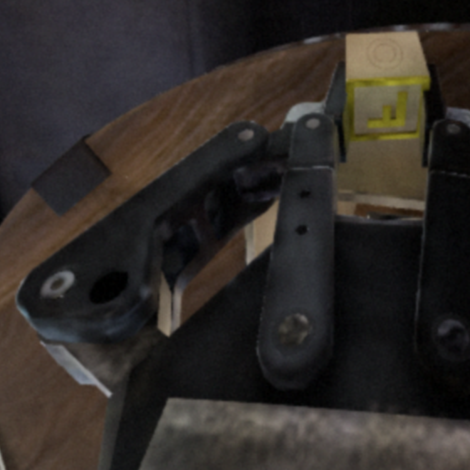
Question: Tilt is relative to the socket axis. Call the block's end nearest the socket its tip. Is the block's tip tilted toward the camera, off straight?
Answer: No.

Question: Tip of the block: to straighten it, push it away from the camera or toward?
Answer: Toward

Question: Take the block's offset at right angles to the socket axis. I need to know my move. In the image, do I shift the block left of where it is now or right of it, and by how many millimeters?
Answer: Right of it, 10 mm

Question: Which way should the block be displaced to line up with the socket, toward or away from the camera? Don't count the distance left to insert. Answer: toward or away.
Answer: toward

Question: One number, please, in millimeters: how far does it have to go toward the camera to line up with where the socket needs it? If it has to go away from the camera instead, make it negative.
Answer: +4 mm

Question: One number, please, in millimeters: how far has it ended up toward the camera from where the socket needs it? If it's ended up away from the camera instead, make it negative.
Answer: -4 mm

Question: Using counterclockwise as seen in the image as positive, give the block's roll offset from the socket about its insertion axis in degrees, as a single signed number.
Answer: 12.4

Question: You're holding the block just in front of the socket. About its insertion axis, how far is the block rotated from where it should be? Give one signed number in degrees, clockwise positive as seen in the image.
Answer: -12.4°

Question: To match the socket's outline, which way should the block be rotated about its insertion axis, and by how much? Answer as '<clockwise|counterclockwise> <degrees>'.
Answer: clockwise 12.4
